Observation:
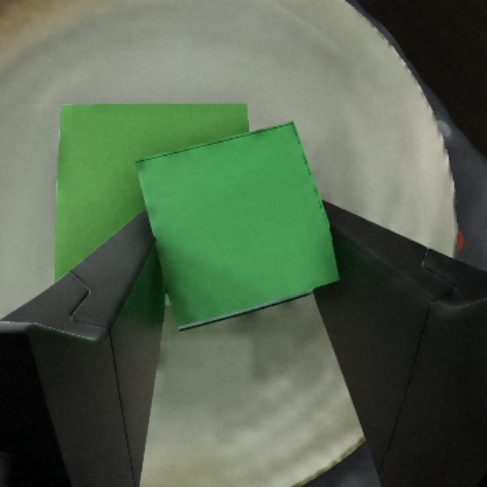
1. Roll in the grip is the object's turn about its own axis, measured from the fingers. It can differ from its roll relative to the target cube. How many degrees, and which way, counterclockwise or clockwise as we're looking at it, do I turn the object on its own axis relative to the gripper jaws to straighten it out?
12.0 degrees clockwise
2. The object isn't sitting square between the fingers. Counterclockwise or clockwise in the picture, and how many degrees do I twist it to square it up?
Clockwise, 12.0°
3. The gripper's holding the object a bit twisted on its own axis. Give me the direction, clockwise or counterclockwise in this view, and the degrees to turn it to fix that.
Clockwise, 12.0°
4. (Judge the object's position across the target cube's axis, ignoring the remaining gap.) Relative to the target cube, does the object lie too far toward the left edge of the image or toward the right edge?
It lies too far toward the right edge.
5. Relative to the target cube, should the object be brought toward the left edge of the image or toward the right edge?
It should be brought toward the left edge.
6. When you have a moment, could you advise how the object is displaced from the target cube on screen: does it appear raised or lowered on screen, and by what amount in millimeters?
Lowered, 15.0 mm
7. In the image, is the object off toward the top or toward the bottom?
Bottom
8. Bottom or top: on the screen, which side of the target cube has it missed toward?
bottom
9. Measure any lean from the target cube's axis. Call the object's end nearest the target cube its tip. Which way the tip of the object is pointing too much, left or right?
It points too much to the right.
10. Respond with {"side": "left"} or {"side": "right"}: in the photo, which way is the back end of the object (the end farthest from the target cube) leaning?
{"side": "left"}
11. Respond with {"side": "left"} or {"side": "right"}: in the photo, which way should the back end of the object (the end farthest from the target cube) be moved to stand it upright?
{"side": "right"}
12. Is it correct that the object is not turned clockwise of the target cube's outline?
Yes
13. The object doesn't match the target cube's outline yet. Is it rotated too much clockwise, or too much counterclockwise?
It's rotated too much counterclockwise.
